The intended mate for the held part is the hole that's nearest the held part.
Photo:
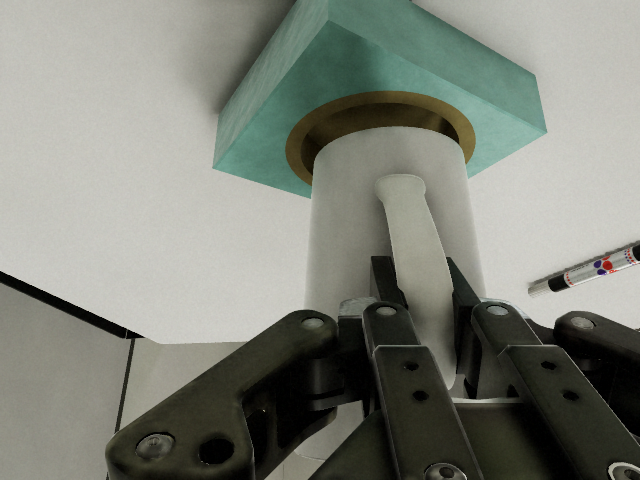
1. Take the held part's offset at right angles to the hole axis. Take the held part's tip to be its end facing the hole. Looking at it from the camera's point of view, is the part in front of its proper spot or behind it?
front
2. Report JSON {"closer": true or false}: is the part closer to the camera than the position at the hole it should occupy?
{"closer": true}
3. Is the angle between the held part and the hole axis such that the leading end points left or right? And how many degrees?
0 degrees
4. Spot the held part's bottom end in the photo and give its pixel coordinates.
[387, 162]
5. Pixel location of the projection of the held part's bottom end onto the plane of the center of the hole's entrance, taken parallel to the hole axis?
[386, 147]
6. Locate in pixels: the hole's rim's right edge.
[459, 149]
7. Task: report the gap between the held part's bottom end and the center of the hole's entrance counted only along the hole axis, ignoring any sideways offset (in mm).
9 mm
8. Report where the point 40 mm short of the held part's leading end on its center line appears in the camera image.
[390, 243]
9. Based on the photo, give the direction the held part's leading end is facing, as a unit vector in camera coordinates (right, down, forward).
[0.00, -0.96, 0.29]
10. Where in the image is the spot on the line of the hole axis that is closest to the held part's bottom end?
[379, 169]
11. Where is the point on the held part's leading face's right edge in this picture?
[463, 158]
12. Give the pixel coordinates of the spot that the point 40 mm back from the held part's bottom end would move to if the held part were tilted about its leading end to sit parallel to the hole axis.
[391, 239]
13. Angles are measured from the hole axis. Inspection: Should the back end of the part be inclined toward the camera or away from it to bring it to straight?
The back end should be inclined 7° toward the camera.
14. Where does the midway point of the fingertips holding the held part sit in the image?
[409, 283]
